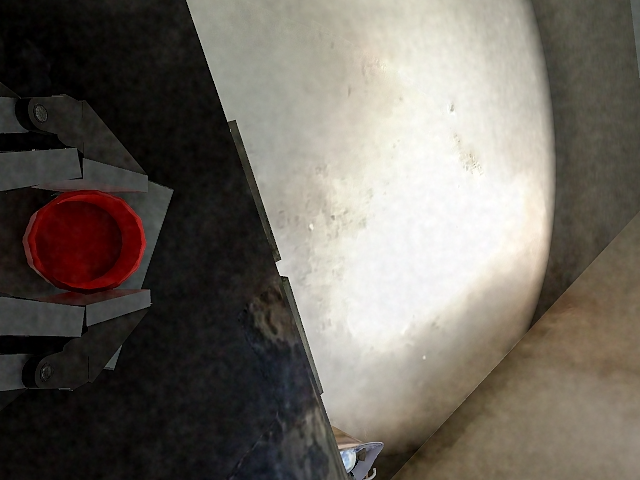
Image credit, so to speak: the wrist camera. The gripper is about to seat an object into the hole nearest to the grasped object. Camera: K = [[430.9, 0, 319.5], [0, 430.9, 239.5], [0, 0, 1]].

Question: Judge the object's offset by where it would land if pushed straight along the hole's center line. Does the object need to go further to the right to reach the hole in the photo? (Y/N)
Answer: Y

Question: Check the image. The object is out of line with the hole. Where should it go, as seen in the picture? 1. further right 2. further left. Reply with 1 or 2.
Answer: 1

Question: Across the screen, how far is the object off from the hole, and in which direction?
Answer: 1.8 mm to the left

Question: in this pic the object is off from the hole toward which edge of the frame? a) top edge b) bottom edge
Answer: b

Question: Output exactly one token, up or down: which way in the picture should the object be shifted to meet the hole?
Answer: up
